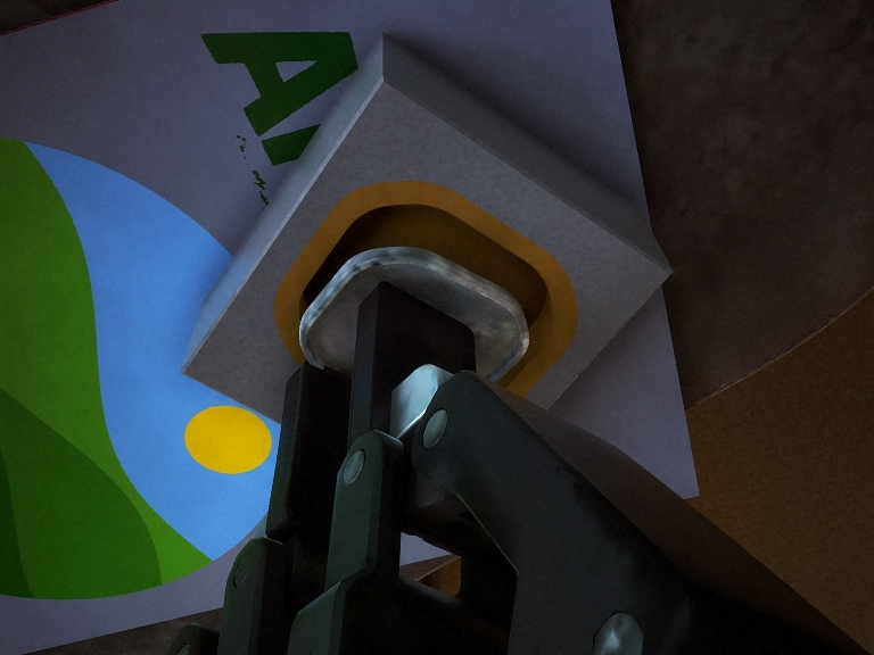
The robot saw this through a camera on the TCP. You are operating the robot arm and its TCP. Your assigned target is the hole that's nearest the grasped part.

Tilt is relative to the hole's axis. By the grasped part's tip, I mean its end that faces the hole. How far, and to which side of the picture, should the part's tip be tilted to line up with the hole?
1.5° to the right
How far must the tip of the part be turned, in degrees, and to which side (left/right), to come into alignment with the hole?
1.5 degrees, right
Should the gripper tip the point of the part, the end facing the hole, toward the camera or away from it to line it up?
Away from it
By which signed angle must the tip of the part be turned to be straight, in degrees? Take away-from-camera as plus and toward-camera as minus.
+12.7°
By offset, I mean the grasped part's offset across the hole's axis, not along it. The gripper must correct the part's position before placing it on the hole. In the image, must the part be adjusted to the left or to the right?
To the right
